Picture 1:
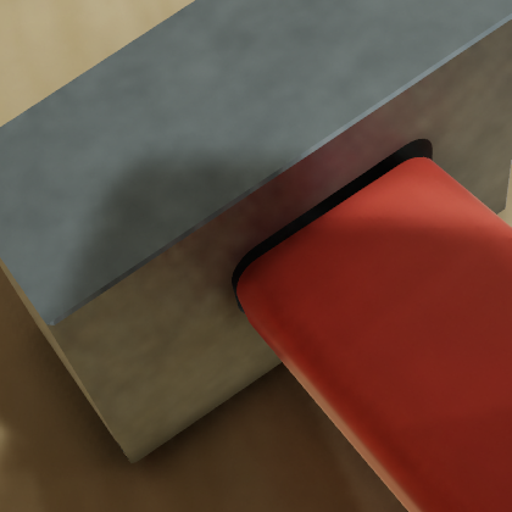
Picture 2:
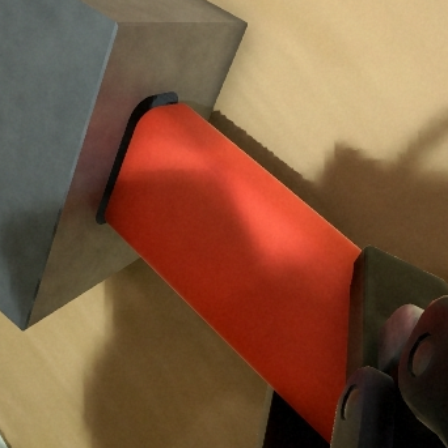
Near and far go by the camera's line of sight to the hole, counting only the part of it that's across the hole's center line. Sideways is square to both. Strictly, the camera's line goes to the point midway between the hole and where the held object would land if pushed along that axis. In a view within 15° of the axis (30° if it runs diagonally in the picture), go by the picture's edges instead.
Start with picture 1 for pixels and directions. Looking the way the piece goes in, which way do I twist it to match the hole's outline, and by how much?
Clockwise, 3°

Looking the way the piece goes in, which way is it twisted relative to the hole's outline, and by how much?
Counterclockwise, 3°

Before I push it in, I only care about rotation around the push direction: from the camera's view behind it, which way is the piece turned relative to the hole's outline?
Counterclockwise

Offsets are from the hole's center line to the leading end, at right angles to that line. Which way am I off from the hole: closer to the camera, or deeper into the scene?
Deeper into the scene.

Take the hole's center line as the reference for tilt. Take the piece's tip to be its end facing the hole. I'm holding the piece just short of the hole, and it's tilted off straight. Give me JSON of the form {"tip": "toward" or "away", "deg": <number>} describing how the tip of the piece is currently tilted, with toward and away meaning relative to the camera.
{"tip": "away", "deg": 9}

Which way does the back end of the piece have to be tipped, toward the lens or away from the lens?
Away from the lens

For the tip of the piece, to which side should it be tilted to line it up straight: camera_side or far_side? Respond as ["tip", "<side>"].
["tip", "camera_side"]

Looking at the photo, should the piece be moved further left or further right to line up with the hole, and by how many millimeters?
Further right, 1.3 mm

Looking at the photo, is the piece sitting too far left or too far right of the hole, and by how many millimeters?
Too far left, 1.3 mm
